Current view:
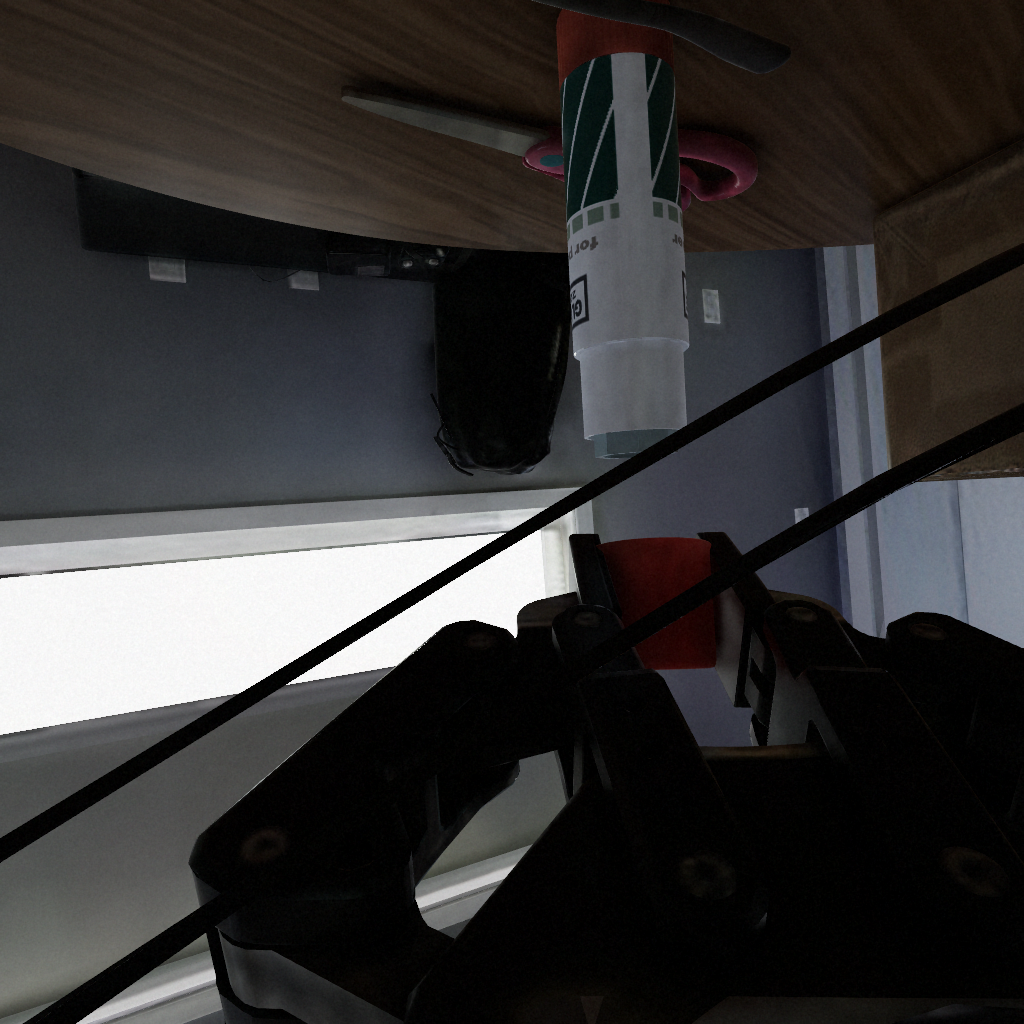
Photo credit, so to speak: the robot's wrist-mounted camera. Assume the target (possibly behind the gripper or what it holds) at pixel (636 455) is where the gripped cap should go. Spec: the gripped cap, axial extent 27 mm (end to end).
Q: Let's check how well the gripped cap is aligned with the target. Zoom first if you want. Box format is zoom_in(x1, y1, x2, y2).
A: zoom_in(520, 440, 820, 740)
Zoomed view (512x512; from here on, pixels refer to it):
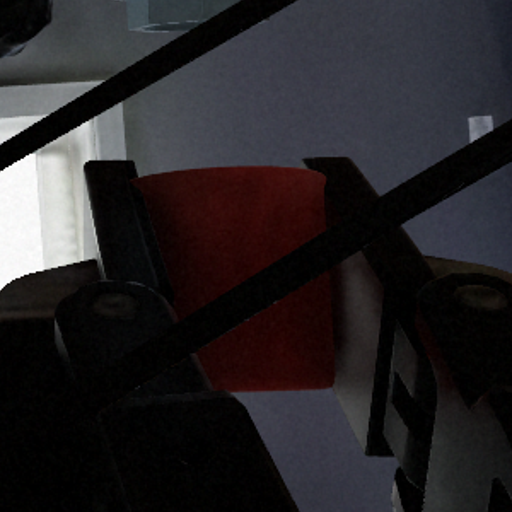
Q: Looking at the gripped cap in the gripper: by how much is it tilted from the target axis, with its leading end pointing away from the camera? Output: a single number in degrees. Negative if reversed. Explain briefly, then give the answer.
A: If it were straight, the gripped cap would be seen about 93° from end-on
It's seen about 82° from end-on
Its tail end leans 93 - 82 = 11° towards the camera, so its leading end points away from the camera
Final answer: +11
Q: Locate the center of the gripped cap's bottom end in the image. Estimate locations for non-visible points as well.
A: [221, 182]
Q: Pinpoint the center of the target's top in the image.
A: [198, 25]
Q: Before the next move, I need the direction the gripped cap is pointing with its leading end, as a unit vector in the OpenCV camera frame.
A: [-0.02, -0.98, 0.20]
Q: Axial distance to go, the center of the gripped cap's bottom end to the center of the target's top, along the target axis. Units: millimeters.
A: 21.0 mm
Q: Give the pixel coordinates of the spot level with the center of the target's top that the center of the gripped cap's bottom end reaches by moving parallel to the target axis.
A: [213, 21]
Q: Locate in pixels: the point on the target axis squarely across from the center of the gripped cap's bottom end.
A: [206, 180]
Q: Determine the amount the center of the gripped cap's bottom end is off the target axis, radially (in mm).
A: 6.5 mm
